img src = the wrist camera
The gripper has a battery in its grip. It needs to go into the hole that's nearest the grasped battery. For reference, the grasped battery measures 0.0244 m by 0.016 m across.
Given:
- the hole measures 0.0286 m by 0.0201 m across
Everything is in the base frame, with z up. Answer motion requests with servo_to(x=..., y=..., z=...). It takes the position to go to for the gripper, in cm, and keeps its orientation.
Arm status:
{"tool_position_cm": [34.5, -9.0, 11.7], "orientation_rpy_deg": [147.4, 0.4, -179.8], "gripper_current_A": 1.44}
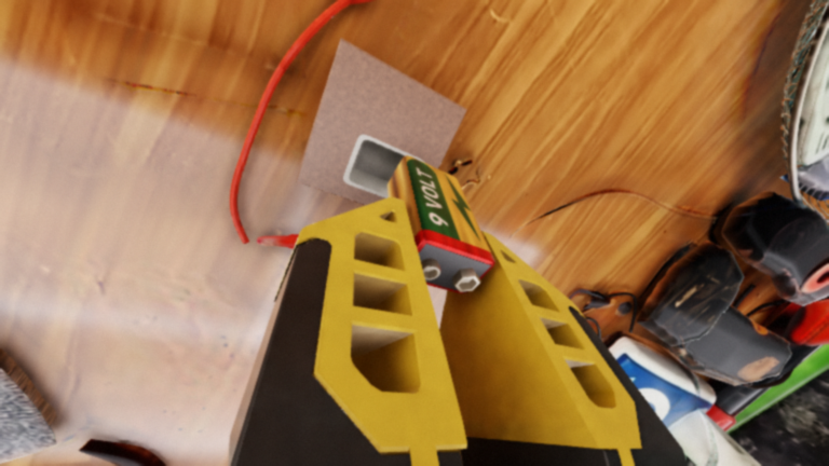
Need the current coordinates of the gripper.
[34.5, -9.0, 11.7]
